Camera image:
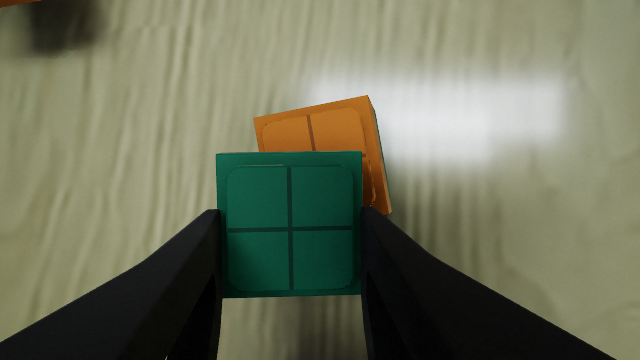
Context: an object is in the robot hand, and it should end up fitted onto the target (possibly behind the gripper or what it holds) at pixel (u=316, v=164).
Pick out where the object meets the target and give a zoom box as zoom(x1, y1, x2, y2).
zoom(130, 0, 490, 360)
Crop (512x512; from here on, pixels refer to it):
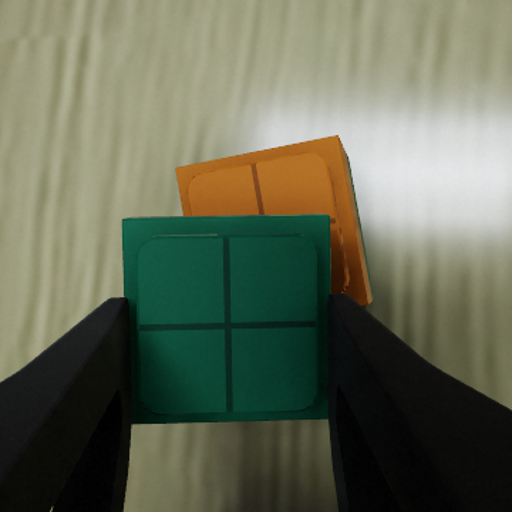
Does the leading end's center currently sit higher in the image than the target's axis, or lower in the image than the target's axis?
lower
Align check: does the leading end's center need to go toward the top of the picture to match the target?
yes
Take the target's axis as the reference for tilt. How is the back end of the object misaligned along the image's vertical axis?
Tilted down
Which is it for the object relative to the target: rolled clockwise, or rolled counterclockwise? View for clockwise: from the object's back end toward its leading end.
clockwise
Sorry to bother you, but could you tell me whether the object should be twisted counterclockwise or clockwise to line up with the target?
Counterclockwise
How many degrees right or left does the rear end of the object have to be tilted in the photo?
12° left.
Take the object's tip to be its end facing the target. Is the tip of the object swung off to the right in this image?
No.
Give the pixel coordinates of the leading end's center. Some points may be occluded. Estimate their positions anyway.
(229, 311)
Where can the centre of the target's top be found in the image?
(265, 233)
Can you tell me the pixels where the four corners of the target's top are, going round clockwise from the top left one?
(182, 175), (325, 146), (351, 294), (206, 319)
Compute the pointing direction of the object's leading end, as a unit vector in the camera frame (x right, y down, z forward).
[-0.04, -0.07, 1.00]
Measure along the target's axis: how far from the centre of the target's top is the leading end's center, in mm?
Hard to tell from nearly end-on: roughly 6 to 22 mm. A look from the side would settle it.
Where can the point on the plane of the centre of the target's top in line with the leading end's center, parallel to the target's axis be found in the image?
(245, 308)
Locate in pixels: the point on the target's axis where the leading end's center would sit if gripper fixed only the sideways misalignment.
(250, 229)
